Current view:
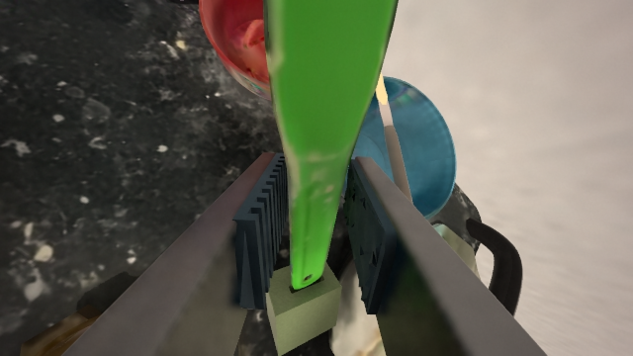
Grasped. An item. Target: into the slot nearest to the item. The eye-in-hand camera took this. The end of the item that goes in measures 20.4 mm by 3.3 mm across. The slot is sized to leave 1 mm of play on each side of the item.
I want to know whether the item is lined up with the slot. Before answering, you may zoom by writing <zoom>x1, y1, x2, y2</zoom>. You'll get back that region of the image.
<zoom>200, 130, 390, 320</zoom>
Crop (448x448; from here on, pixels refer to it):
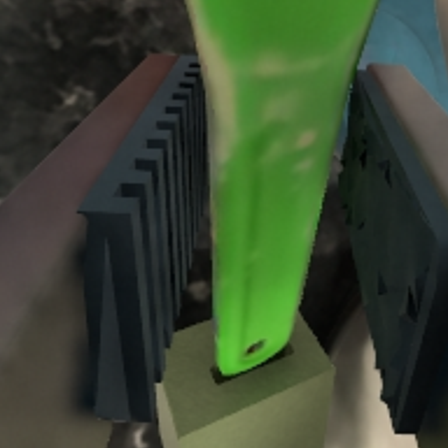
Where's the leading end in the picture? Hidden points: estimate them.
[253, 360]
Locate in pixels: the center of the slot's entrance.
[253, 360]
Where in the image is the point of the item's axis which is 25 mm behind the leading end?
[258, 313]
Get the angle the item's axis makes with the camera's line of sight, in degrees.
22
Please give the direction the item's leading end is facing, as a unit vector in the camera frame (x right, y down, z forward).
[-0.08, 0.76, 0.64]
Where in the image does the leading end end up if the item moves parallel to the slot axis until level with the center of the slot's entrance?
[253, 367]
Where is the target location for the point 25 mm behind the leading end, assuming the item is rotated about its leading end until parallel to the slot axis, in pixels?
[256, 289]
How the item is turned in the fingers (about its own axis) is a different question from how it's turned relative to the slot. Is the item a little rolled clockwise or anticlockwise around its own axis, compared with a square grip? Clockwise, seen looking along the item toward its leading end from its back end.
anticlockwise
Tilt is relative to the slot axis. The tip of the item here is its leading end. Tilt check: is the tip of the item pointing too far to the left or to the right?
left
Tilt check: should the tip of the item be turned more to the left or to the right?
right
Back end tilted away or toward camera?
toward
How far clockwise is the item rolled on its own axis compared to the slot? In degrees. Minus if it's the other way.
-2
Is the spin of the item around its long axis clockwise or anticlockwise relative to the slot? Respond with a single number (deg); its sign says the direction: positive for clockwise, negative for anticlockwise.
-2
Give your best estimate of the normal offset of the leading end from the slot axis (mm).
2
